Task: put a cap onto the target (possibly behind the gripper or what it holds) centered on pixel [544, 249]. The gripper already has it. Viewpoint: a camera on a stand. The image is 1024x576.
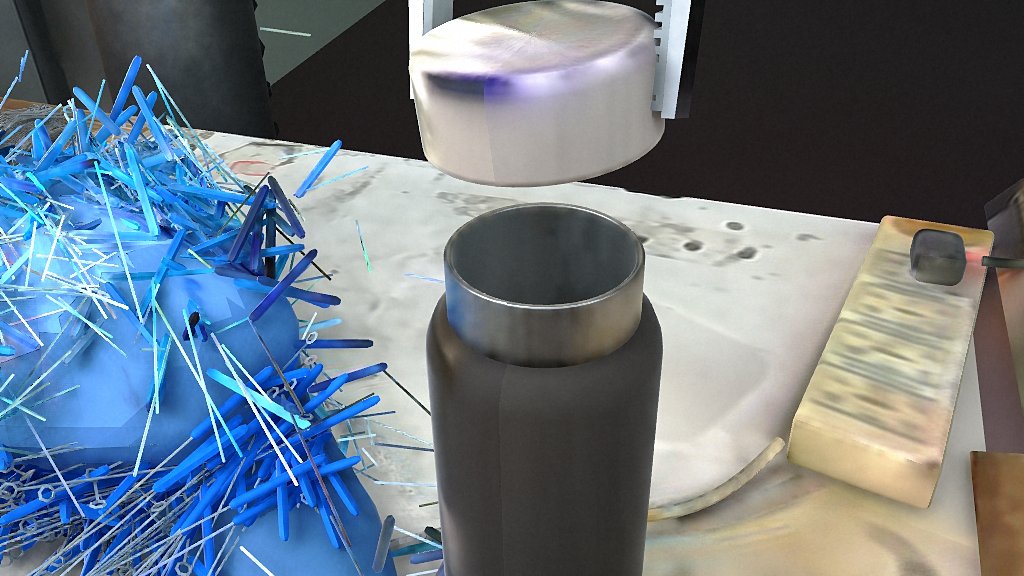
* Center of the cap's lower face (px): (542, 130)
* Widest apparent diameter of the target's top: 203 px
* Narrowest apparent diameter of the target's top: 107 px
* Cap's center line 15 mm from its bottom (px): (537, 80)
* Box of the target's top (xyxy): [442, 200, 646, 307]
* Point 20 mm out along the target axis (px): (544, 189)
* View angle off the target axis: 58°
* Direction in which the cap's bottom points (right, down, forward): [0.11, 0.83, 0.55]
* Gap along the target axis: 33.5 mm
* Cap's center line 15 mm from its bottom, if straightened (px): (542, 79)
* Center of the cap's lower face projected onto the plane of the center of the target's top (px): (542, 232)
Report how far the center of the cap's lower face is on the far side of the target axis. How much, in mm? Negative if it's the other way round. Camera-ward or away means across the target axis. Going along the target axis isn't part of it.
9.7
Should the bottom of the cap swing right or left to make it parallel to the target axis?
Left
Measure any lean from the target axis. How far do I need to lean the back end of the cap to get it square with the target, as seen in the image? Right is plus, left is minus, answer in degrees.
5°
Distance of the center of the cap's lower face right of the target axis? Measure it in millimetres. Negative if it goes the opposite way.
-0.5
